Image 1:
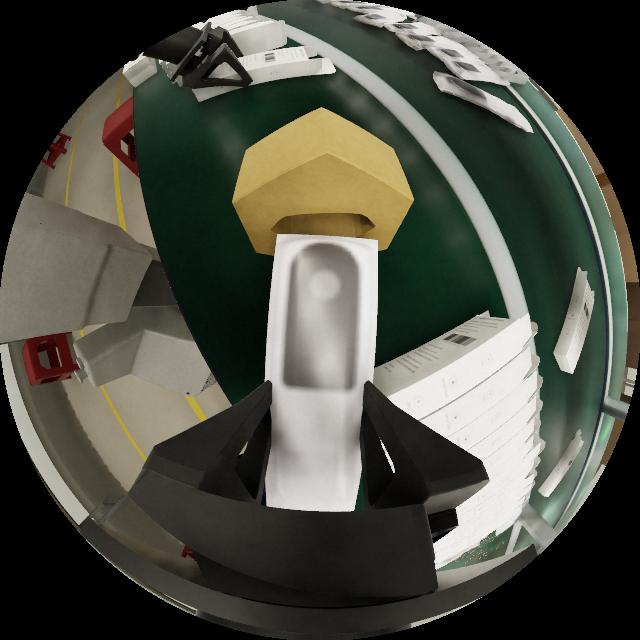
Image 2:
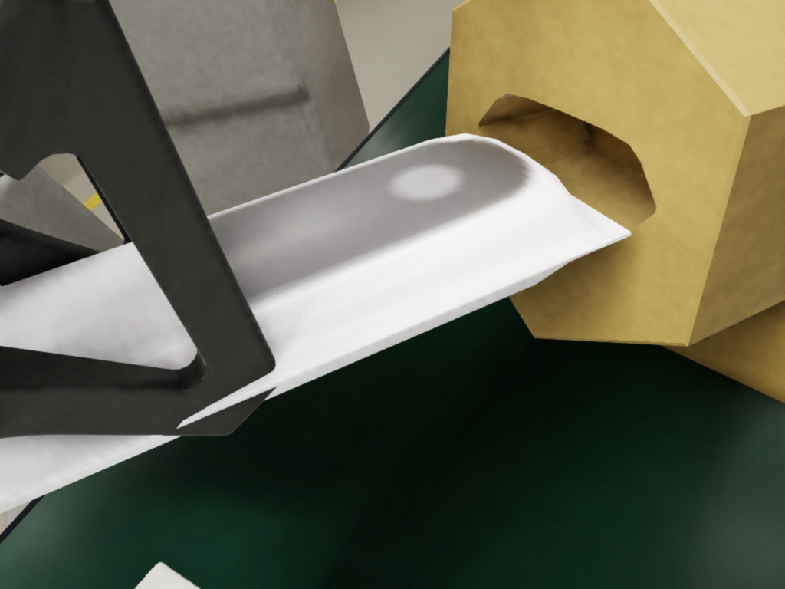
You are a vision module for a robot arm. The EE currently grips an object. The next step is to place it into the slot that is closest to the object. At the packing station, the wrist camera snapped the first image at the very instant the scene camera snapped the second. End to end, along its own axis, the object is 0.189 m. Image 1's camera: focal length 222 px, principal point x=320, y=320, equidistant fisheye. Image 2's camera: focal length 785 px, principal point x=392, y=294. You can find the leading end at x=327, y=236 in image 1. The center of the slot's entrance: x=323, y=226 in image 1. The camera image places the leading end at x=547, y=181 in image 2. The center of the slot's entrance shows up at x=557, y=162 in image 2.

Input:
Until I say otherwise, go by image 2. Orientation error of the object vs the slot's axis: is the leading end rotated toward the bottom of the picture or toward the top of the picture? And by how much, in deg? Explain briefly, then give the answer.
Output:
Leading end at x=547, y=181
50 mm back along its center line: x=342, y=260
If it were straight, that would be at x=351, y=240
The difference has a component of 17.6 px toward the bottom of the picture
At about 5.13 px/mm, that's 17.6 / 5.13 = 3.4 mm
Its back end leans asin(3.4 / 50) = 4° that way, so its leading end points toward the top of the picture
Answer: 4° up
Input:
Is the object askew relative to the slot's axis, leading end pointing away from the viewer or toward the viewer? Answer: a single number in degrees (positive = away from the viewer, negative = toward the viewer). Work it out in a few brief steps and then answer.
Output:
Leading end at x=547, y=181
50 mm back along its center line: x=342, y=260
If it were straight, that would be at x=351, y=240
The difference has a component of 17.9 px away from the viewer
At about 2.2 px/mm, that's 17.9 / 2.2 = 8.1 mm
Its back end leans asin(8.1 / 50) = 9° that way, so its leading end points toward the viewer
Answer: -9
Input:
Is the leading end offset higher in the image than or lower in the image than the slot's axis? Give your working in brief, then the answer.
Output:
Leading end at x=547, y=181, slot at x=557, y=162
Gap along the axis ≈ 4.3 mm
Pushed straight in, it lands at x=561, y=177
Its miss has a component of 15.6 px toward the bottom of the picture
Scale that way ≈ 4.52 px/mm
Offset = 15.6 / 4.52 = 3.5 mm
Answer: Lower
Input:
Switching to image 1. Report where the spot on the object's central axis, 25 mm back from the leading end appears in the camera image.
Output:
x=324, y=281
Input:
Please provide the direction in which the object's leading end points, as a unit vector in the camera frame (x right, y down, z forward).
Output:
[0.06, -1.00, 0.07]
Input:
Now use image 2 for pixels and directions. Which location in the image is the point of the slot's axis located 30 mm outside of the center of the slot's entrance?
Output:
x=448, y=193
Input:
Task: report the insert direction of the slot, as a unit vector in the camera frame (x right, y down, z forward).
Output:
[0.84, -0.29, 0.46]
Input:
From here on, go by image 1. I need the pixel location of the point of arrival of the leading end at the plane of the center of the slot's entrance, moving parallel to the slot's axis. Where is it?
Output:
x=327, y=229
